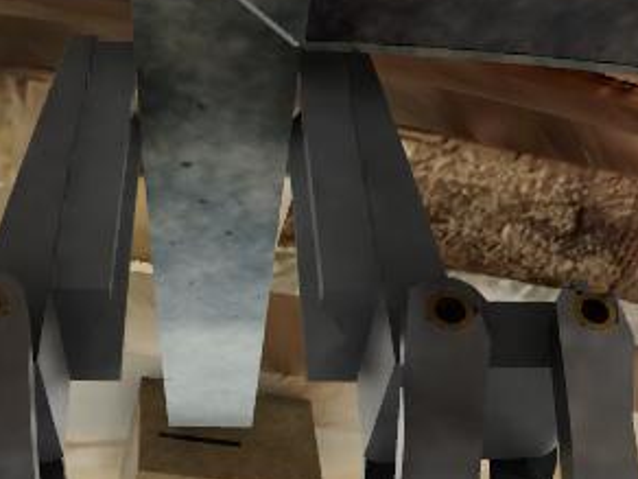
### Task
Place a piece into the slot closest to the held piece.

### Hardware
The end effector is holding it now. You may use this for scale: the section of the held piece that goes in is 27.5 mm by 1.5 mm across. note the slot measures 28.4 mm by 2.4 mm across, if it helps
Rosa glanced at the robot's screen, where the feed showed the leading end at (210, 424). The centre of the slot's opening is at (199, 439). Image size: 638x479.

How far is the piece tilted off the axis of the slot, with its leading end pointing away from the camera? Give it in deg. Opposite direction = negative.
23.2
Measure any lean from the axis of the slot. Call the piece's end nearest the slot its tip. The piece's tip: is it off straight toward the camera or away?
Away, by 23.2°.
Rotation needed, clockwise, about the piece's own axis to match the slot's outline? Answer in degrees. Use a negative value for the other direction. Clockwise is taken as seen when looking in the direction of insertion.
0.6
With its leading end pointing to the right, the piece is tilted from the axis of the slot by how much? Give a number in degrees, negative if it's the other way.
6.4
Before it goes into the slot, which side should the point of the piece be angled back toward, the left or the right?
It should be angled back toward the left.
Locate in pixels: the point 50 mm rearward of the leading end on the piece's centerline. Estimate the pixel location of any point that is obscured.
(211, 359)
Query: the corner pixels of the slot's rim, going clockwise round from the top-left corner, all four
(158, 431), (240, 442), (240, 447), (158, 436)
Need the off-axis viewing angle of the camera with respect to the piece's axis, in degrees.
21.2°
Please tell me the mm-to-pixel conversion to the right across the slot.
2.9
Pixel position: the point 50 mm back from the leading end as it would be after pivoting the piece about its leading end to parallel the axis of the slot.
(247, 312)
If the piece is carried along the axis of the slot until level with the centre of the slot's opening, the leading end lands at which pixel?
(205, 440)
